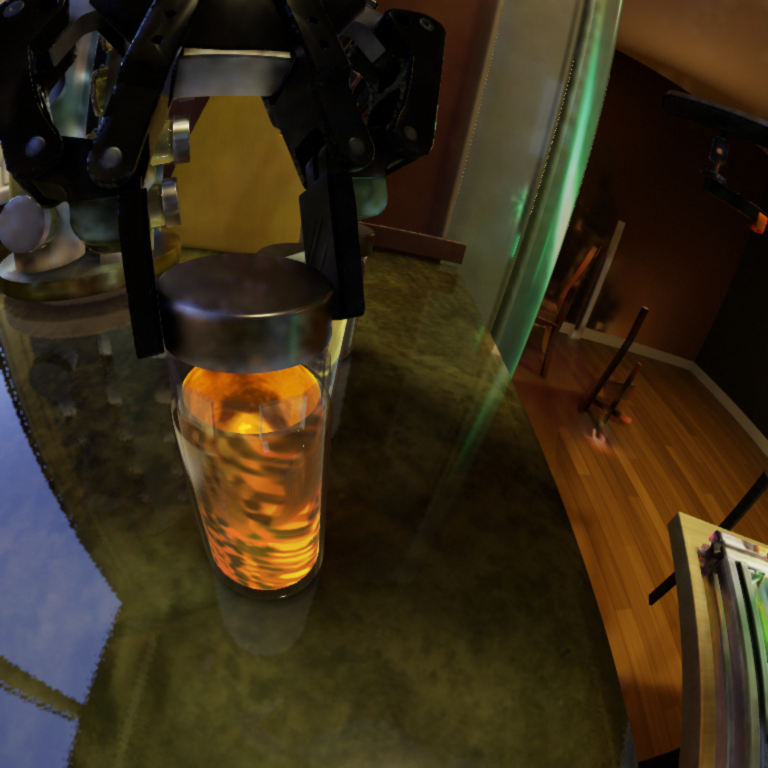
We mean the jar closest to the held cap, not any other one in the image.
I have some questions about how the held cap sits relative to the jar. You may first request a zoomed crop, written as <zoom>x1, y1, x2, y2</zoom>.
<zoom>40, 230, 380, 570</zoom>
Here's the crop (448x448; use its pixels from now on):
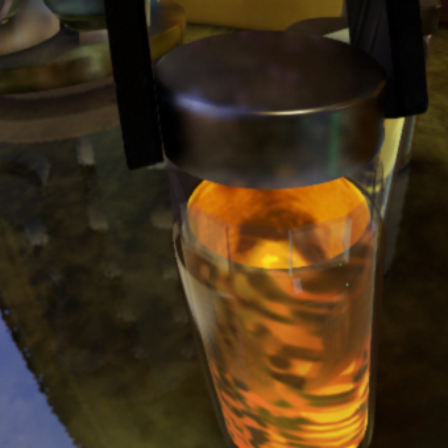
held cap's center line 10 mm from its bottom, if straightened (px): (272, 78)
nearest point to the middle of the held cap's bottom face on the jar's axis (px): (277, 154)

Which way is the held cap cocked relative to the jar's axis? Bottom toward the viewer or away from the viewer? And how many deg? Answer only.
0°
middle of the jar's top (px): (277, 165)
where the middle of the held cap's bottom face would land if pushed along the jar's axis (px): (270, 135)

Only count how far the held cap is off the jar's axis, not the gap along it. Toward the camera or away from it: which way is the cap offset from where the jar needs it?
Away

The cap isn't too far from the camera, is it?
Yes, it is.
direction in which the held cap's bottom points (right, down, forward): [-0.18, 0.82, 0.54]

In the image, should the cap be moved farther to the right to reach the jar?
Yes

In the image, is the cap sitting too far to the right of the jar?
No
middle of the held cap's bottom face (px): (270, 125)
